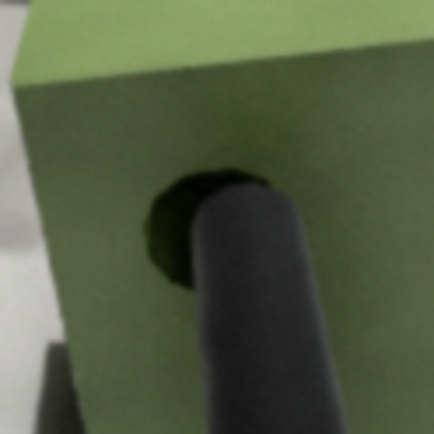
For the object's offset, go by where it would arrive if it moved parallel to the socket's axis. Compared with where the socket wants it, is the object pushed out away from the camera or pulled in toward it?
Pulled in

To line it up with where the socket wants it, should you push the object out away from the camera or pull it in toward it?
Push out

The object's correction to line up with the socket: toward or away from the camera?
Away

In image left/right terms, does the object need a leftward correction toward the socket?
Yes

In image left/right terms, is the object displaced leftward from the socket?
No
